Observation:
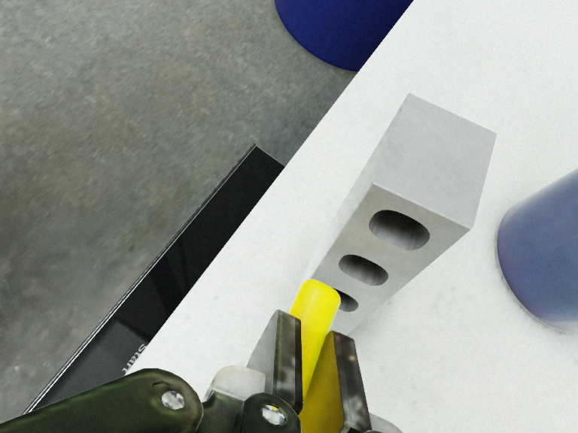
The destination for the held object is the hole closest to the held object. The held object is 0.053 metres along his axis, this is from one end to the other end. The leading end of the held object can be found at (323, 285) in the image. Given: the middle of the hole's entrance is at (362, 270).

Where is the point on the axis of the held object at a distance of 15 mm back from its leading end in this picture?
(303, 334)

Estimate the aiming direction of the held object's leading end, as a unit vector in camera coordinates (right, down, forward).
[0.39, -0.86, 0.33]

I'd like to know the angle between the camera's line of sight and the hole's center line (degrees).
63°

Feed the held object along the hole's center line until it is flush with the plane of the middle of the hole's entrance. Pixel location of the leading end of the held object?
(333, 262)

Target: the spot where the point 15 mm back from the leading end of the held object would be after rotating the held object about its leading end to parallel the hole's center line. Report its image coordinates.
(304, 332)

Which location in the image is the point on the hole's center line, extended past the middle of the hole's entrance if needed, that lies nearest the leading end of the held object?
(353, 294)

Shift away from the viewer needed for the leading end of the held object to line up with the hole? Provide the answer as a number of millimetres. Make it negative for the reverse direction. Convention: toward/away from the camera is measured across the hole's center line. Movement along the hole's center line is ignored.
-2.2

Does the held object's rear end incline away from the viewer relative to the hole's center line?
Yes

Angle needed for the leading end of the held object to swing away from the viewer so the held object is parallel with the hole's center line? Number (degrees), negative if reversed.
10

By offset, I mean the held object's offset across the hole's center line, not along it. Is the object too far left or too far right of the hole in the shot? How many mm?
Left, 8.8 mm

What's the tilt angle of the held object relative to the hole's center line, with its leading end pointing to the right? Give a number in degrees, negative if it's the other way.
0

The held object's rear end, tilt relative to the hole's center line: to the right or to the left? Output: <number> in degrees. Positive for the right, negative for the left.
0
